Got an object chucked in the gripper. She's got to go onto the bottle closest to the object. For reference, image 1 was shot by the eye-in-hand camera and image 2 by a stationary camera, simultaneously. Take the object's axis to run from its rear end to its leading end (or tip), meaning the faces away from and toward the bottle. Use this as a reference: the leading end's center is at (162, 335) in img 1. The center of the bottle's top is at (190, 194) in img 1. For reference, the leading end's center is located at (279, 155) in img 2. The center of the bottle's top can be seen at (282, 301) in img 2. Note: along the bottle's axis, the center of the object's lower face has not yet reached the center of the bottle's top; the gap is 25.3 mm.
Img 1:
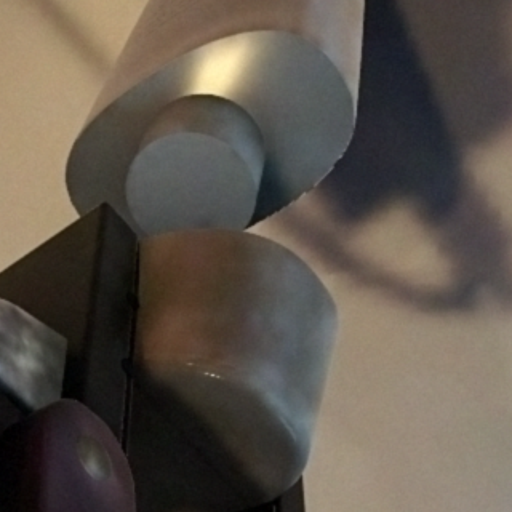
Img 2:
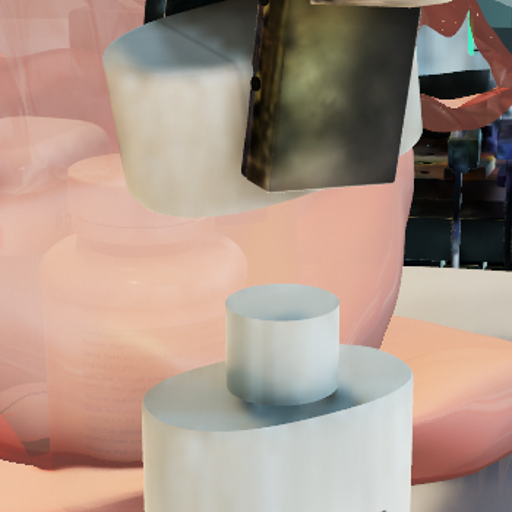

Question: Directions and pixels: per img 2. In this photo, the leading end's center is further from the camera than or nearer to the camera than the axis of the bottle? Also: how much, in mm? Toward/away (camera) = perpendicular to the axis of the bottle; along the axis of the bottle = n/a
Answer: 6.7 mm nearer
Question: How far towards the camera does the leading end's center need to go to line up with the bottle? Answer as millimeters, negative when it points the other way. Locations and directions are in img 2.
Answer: -6.7
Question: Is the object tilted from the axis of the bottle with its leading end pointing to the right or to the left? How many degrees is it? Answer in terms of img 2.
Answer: 6.8 deg right
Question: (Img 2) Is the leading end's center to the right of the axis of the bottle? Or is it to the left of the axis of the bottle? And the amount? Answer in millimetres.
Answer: 0.6 mm left
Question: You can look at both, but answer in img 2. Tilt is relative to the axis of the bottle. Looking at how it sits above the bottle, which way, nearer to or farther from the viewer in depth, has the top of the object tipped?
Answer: Toward the viewer
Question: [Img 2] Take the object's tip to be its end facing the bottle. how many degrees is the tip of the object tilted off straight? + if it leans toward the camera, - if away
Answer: -11.9°
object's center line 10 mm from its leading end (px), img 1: (141, 394)
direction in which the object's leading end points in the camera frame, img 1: [0.29, -0.71, 0.64]
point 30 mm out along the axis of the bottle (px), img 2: (283, 115)
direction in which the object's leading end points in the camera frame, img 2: [0.04, 0.87, 0.49]
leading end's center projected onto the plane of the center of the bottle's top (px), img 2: (279, 316)
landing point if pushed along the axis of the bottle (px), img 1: (189, 237)
